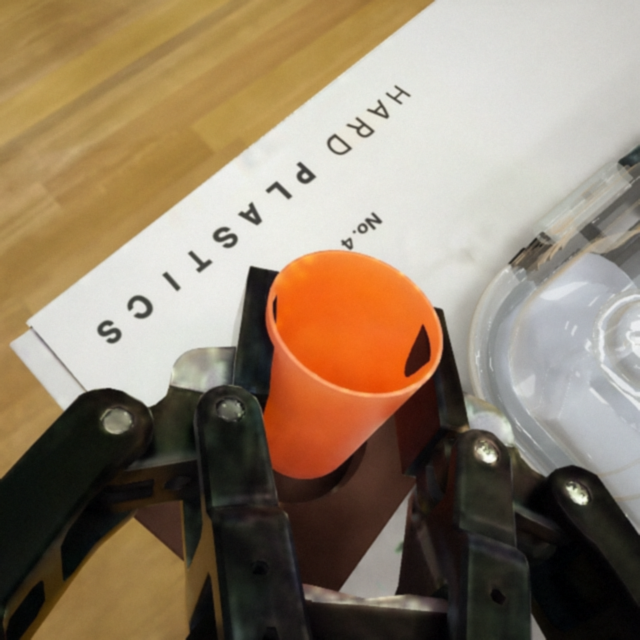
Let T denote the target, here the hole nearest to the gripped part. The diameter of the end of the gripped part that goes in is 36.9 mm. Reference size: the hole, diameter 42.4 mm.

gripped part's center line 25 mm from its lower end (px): (324, 383)

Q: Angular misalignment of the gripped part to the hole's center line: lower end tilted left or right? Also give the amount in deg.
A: 12° left

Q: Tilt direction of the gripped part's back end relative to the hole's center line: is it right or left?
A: right
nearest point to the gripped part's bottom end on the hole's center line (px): (299, 427)
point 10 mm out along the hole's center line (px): (299, 426)
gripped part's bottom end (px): (300, 430)
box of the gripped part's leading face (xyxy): [247, 385, 350, 481]
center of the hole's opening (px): (298, 430)

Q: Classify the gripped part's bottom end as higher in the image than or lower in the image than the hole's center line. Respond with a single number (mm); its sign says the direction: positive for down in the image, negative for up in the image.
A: 1
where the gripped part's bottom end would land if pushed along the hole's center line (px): (299, 433)
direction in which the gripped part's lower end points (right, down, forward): [-0.27, 0.61, 0.74]
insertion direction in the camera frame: [-0.07, 0.29, 0.96]

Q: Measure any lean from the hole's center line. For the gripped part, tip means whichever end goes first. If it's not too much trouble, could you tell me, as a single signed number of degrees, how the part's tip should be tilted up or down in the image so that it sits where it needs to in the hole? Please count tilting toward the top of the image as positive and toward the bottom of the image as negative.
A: +22°

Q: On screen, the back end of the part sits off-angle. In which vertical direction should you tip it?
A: Down
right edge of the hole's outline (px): (368, 431)
